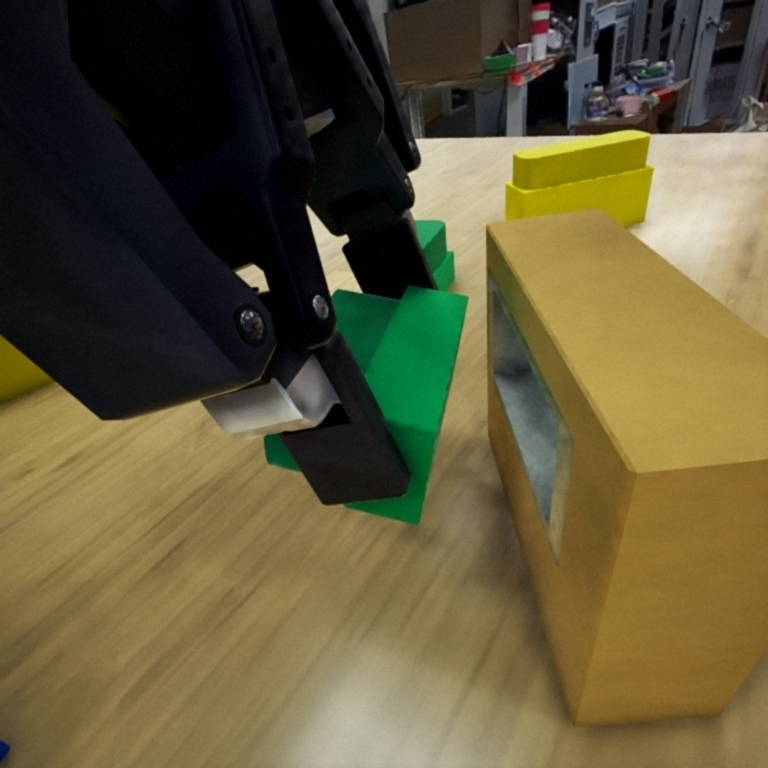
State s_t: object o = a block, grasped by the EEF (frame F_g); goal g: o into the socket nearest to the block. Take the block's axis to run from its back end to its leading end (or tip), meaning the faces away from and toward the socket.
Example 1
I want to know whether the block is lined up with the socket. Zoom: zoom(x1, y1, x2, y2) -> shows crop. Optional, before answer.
zoom(270, 220, 690, 640)
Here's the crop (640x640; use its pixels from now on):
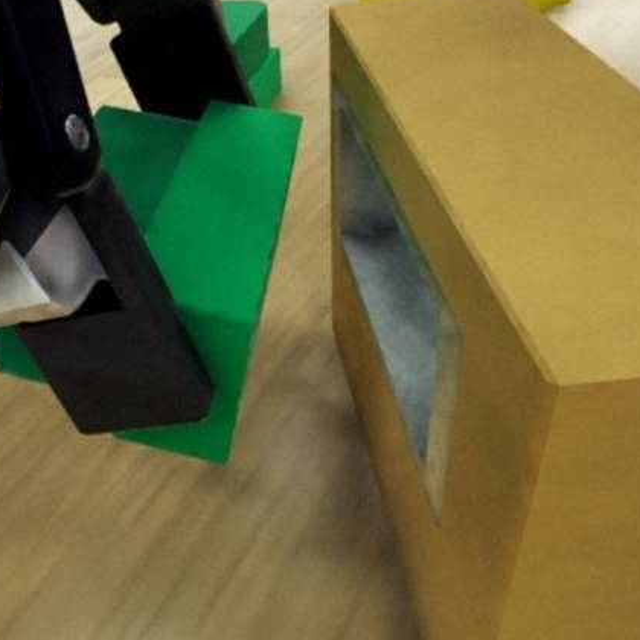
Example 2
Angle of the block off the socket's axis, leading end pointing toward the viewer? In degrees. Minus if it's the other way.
4.5
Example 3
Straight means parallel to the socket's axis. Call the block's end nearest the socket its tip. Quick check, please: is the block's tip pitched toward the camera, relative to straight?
Yes
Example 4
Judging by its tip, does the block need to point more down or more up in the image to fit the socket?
up
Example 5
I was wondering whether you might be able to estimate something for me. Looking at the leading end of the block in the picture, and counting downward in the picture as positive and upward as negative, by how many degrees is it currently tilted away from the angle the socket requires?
+18.8°
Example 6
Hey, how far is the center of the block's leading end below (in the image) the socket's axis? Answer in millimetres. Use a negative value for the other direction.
-1.2
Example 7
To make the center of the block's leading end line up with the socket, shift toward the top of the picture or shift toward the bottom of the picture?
Down
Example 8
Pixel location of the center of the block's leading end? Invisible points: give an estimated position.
(269, 270)
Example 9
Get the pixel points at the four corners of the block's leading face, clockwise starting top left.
(303, 114), (278, 241), (226, 468), (254, 321)
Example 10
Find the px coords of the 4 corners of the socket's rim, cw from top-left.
(340, 104), (441, 316), (424, 472), (340, 235)
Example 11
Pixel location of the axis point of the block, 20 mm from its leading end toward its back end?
(160, 247)
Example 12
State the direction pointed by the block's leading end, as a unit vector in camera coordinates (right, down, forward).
[0.97, 0.20, -0.15]
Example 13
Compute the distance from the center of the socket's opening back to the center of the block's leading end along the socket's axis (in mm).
19.1 mm
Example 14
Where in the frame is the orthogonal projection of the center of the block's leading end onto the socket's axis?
(269, 277)
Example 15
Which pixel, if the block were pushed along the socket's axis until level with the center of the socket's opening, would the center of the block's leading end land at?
(378, 257)
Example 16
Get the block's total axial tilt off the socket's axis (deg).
19.3°
